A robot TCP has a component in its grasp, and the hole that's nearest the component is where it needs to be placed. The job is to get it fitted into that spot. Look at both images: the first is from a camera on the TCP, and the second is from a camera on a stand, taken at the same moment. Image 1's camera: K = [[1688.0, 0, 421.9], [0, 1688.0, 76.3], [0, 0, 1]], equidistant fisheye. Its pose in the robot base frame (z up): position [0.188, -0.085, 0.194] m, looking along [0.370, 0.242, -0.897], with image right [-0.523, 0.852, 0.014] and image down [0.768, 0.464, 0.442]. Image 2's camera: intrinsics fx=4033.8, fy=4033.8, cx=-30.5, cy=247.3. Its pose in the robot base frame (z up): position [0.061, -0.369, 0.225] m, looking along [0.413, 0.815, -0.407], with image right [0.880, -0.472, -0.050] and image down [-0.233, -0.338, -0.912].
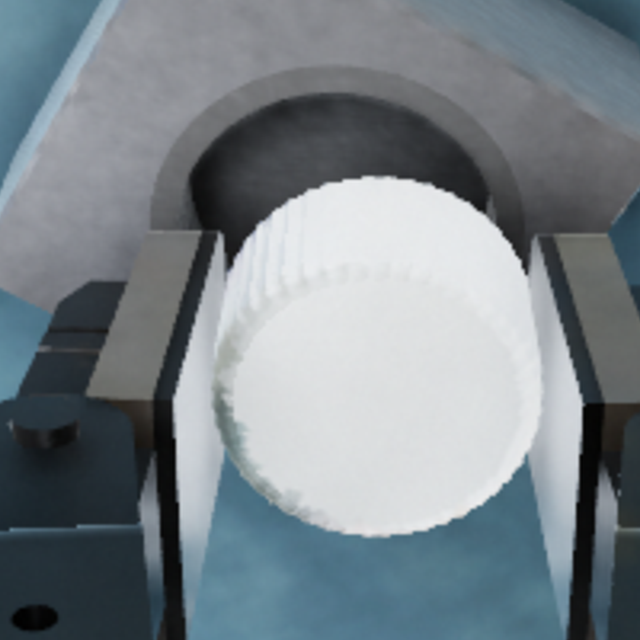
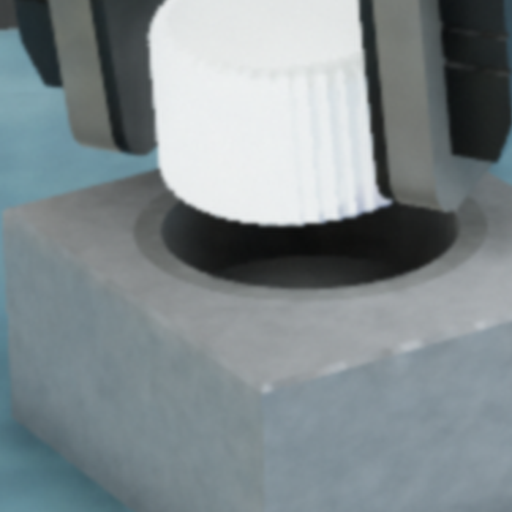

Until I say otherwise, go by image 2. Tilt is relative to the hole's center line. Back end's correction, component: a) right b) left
a
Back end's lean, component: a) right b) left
b
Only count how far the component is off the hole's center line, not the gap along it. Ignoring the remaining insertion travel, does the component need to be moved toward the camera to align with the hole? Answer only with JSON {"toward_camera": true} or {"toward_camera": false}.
{"toward_camera": true}
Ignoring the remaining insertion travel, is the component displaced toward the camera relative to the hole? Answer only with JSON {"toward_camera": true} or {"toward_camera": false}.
{"toward_camera": false}
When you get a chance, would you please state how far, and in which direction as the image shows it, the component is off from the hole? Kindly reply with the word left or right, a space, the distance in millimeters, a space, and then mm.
left 0.6 mm
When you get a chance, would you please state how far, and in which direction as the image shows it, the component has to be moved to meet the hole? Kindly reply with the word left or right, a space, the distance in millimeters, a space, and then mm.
right 0.6 mm
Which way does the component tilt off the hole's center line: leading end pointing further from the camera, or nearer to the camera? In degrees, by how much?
6 deg further
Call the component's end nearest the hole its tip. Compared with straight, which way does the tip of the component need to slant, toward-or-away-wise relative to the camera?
Toward the camera
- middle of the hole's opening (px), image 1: (336, 234)
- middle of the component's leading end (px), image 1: (377, 317)
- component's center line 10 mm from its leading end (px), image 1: (376, 369)
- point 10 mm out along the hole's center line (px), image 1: (333, 292)
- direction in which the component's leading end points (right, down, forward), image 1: [-0.02, -0.33, 0.94]
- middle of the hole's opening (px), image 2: (309, 226)
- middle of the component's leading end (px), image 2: (302, 155)
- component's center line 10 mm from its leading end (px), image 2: (295, 70)
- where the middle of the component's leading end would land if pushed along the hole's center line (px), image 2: (303, 197)
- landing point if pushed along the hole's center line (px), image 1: (377, 290)
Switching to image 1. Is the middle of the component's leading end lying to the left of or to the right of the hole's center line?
right
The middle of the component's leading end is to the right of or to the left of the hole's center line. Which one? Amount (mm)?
4.2 mm right
